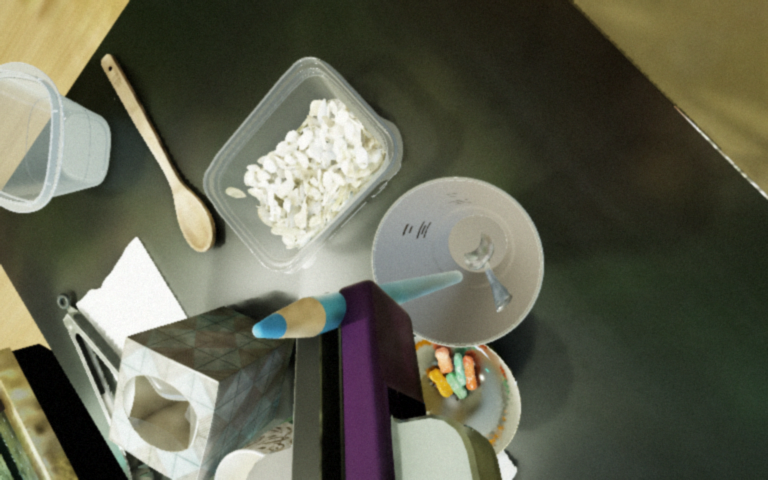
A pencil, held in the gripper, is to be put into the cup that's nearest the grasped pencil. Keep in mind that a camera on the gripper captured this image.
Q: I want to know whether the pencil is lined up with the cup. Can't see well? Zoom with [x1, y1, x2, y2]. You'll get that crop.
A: [350, 130, 700, 480]
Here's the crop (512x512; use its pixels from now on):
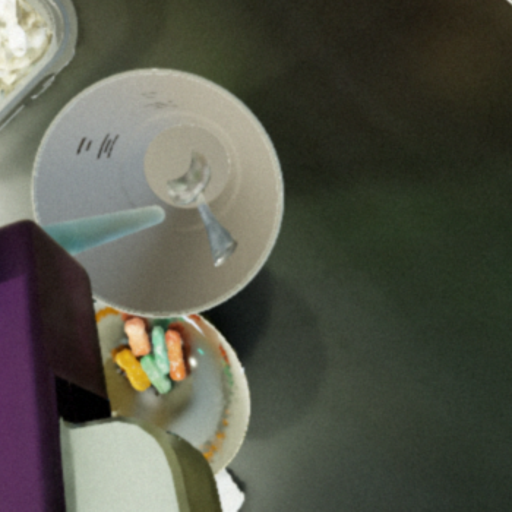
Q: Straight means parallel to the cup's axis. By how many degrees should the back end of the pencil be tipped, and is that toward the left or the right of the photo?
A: 1.6°, toward the right.
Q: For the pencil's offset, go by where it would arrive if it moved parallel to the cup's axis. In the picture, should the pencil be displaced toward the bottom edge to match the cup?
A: No
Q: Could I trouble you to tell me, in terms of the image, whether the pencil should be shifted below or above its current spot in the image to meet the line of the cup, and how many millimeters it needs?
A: Above, 7 mm
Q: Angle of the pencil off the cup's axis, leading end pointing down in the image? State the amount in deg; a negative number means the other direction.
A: +6.1
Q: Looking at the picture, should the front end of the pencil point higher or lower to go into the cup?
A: higher
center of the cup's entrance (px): (149, 194)
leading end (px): (156, 214)
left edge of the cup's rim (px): (35, 190)
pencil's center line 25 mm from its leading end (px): (144, 217)
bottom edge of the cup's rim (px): (147, 313)
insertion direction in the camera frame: [0.31, -0.06, 0.95]
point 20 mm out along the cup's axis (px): (140, 201)
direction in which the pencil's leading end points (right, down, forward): [0.34, 0.04, 0.94]
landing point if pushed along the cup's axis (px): (157, 213)
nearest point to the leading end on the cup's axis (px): (147, 195)
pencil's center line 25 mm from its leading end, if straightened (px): (146, 225)
